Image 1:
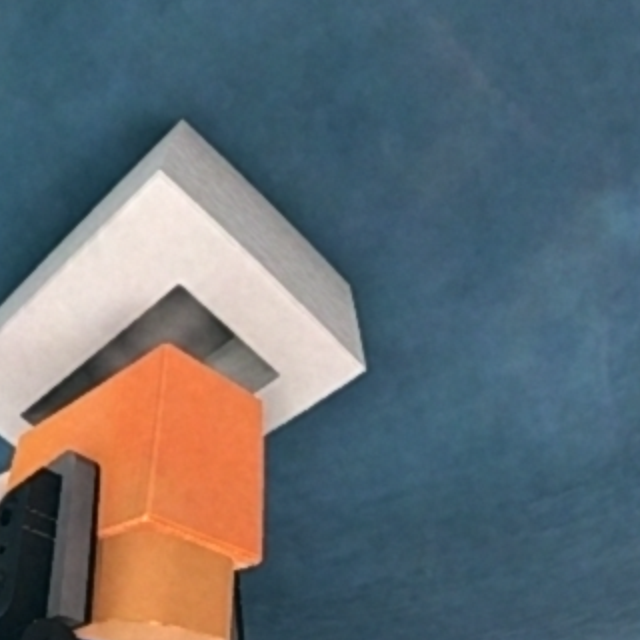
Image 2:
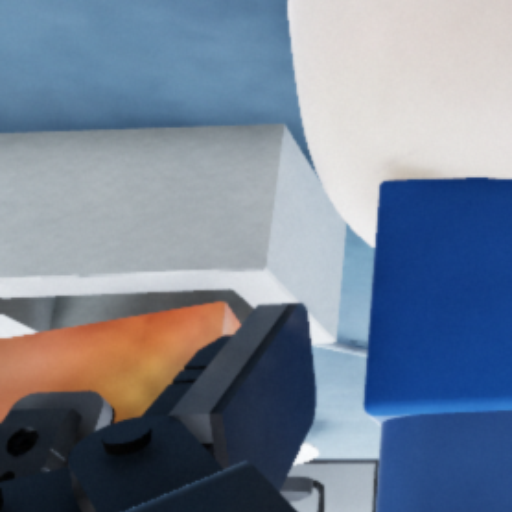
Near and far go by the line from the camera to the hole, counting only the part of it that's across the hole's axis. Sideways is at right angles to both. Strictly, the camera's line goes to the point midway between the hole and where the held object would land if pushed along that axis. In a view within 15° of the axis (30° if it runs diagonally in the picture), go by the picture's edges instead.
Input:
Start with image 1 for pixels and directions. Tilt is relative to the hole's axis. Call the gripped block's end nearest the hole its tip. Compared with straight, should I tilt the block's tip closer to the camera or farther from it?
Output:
Farther from the camera.

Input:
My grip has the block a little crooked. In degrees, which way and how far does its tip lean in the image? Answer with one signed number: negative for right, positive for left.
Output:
7.2°

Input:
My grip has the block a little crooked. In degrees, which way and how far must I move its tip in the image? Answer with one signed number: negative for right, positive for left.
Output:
-7.2°

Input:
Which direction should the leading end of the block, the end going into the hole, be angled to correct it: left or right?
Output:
right
